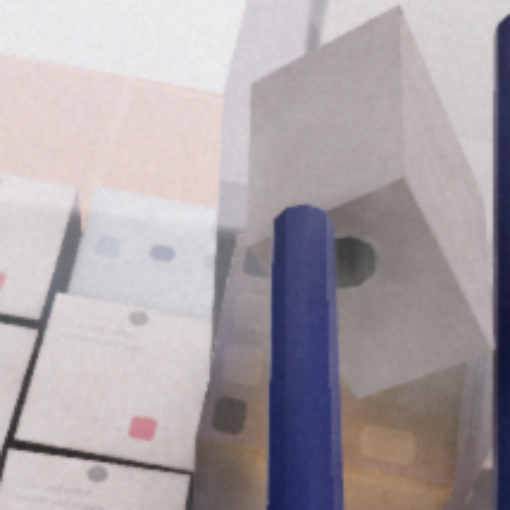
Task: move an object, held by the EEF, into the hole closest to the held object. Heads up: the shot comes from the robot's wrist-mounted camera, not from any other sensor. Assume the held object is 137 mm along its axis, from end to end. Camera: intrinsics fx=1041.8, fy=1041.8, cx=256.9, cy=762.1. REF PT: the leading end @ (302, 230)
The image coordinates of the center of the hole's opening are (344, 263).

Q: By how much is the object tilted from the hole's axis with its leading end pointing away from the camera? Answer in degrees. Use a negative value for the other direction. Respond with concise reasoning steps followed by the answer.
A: Leading end at (302, 230)
30 mm back along its center line: (303, 427)
If it were straight, that would be at (300, 431)
The difference has a component of 3.0 px closer to the camera
At about 5.54 px/mm, that's 3.0 / 5.54 = 0.5 mm
Its back end leans asin(0.5 / 30) = 1° that way, so its leading end points farther from the camera
=> 1

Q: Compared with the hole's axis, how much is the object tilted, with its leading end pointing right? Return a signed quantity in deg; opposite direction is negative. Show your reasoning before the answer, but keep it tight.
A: Leading end at (302, 230)
30 mm back along its center line: (303, 427)
If it were straight, that would be at (300, 431)
The difference has a component of 3.3 px right
At about 8.69 px/mm, that's 3.3 / 8.69 = 0.4 mm
Its back end leans asin(0.4 / 30) = 1° that way, so its leading end points left
=> -1

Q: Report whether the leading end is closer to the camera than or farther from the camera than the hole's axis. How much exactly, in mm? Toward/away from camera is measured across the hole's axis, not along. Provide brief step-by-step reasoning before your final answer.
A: Leading end at (302, 230), hole at (344, 263)
Gap along the axis ≈ 10.7 mm
Pushed straight in, it lands at (302, 166)
Its miss has a component of 97.7 px closer to the camera
Scale that way ≈ 6.11 px/mm
Offset = 97.7 / 6.11 = 16.0 mm
=> 16.0 mm closer
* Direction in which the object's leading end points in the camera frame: [0.01, -0.94, 0.35]
